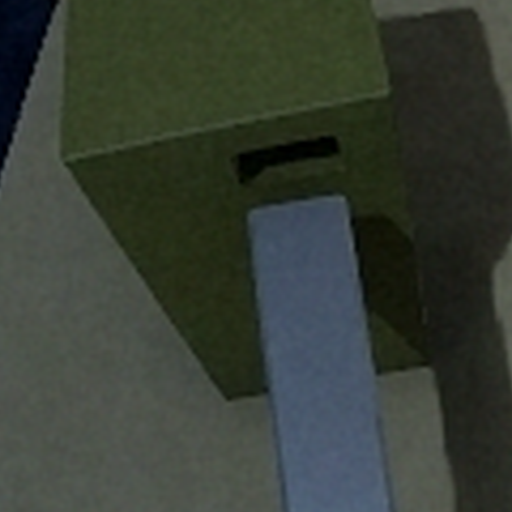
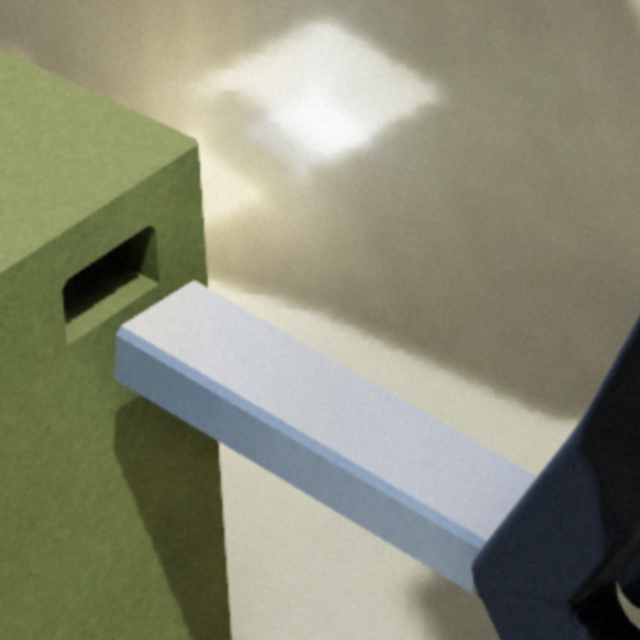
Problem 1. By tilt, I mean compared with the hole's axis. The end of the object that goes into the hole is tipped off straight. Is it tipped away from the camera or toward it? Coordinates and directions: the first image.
toward

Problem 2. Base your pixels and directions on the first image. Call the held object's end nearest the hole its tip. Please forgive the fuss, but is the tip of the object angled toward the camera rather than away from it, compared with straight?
Yes

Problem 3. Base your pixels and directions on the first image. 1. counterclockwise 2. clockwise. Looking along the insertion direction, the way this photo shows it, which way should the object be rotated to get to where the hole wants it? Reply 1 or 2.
1

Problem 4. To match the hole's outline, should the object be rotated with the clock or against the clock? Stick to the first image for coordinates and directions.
against

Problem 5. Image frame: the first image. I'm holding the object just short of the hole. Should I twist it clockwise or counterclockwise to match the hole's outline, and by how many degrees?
Counterclockwise, 3 degrees.

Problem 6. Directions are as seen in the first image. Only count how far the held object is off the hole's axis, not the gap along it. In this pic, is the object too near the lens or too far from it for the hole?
Too far

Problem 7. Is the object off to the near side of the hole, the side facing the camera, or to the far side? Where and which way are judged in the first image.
far
